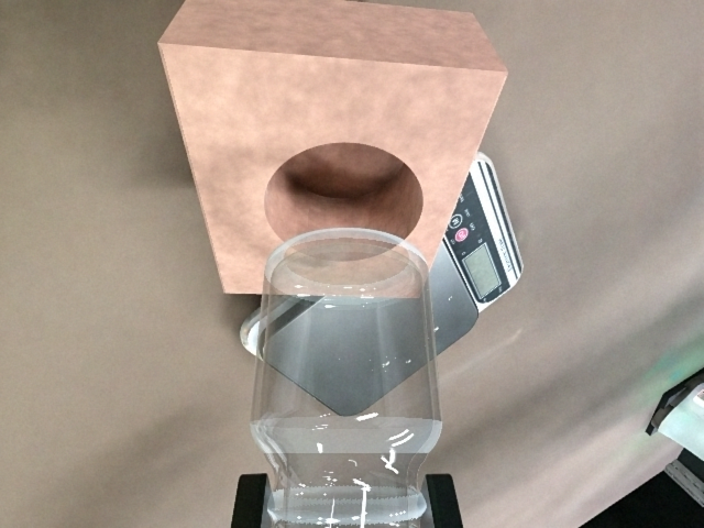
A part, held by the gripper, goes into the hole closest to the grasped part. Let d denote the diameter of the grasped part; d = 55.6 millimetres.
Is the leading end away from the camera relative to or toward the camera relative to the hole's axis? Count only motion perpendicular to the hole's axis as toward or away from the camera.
Away

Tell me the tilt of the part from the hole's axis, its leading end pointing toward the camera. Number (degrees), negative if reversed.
+13.8

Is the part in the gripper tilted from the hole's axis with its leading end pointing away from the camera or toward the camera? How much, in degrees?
Toward, 13.8°

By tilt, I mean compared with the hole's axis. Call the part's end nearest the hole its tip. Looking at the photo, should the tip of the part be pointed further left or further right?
It should be pointed further left.
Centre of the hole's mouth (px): (344, 211)
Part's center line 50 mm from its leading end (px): (346, 413)
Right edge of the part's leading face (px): (420, 261)
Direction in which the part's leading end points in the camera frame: [0.00, -0.90, 0.43]
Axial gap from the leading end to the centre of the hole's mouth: 16.1 mm
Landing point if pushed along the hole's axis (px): (345, 228)
